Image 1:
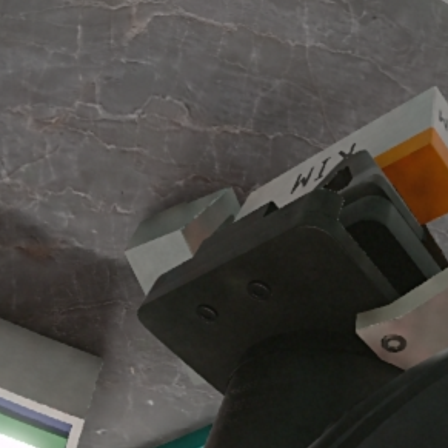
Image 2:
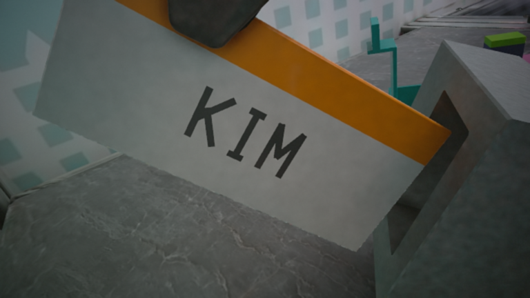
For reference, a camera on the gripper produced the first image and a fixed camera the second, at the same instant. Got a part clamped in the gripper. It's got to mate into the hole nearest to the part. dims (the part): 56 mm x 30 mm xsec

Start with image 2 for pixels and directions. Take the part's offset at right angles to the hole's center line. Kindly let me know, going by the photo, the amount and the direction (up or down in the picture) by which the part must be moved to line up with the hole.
Up, 4.4 mm

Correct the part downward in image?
No

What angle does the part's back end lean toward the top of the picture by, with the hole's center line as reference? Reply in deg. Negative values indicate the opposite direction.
10

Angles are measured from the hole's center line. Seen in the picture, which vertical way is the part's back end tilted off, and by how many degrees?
Up, 10°

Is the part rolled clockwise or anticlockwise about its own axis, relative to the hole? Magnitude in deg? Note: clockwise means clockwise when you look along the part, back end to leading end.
Anticlockwise, 15°

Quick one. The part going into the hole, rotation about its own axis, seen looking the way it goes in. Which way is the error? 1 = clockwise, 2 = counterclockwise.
2

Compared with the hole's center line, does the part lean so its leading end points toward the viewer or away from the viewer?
Away
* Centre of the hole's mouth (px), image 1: (231, 256)
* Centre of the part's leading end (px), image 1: (250, 243)
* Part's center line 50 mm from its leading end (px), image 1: (323, 205)
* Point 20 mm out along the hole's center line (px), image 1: (265, 244)
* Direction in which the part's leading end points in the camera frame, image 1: [-0.73, 0.39, 0.56]
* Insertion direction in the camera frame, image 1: [-0.91, 0.34, 0.23]
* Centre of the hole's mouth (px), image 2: (417, 175)
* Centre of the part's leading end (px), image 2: (384, 177)
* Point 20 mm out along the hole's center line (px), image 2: (366, 161)
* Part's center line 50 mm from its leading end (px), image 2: (275, 123)
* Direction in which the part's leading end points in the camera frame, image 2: [0.88, 0.42, 0.23]
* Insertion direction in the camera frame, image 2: [0.96, 0.26, -0.11]
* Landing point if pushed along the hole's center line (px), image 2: (414, 186)
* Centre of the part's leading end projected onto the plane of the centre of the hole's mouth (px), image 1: (231, 250)
